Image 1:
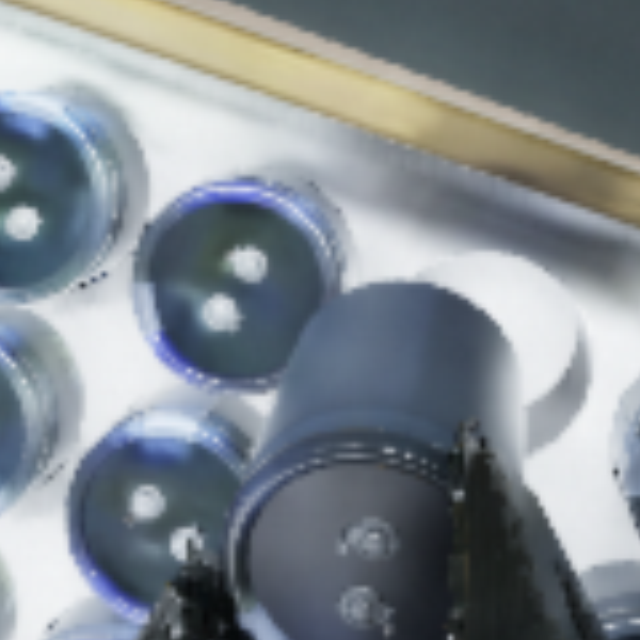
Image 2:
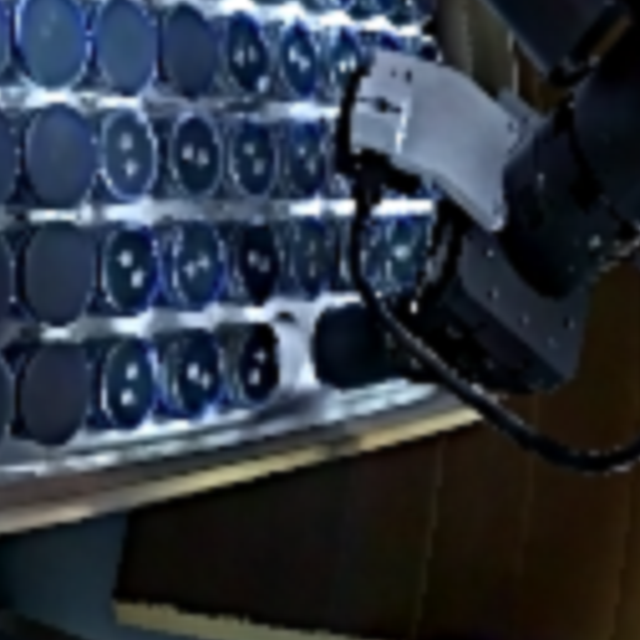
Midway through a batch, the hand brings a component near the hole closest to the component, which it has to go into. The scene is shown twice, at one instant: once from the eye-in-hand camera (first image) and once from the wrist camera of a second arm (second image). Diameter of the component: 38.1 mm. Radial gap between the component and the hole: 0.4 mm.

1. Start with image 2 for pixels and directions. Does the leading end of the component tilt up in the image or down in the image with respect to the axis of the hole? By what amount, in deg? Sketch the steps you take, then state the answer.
Leading end at [339, 349]
30 mm back along its center line: [386, 336]
If it were straight, that would be at [389, 353]
The difference has a component of 15.9 px up in the image
At about 2.38 px/mm, that's 15.9 / 2.38 = 6.7 mm
Its back end leans asin(6.7 / 30) = 13° that way, so its leading end points down in the image
Answer: Down, 13°

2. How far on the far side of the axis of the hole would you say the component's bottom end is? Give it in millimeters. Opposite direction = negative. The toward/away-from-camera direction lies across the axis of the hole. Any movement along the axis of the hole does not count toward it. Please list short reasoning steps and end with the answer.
Image 2: leading end at [339, 349], hole at [282, 355]
Image 1: leading end at [405, 384], hole at [485, 358]
Let g be the gap along the axis, d the offset away from image 2's camera, and s the offset downward in image 2
s ≈ -4.2 mm
In image 2 it looks 29.5 mm out along the axis: 0.81 g + 0.59 d = 29.5
In image 1 it looks -13.0 mm across the axis (right is positive): -0.89 d + 0.45 s = -13.0
Solving: g = 27.3 mm, d = 12.5 mm
Answer: 12.5

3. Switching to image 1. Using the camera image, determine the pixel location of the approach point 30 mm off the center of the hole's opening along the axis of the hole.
[486, 402]

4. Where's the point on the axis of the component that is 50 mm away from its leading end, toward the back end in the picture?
[367, 580]

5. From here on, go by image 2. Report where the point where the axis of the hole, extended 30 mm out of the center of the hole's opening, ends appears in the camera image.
[329, 358]

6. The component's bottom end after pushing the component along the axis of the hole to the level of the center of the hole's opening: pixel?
[296, 347]

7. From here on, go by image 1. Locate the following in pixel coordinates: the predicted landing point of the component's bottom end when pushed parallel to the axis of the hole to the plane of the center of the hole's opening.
[415, 346]

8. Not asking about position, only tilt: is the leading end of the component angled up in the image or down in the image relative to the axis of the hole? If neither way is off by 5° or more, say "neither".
Up
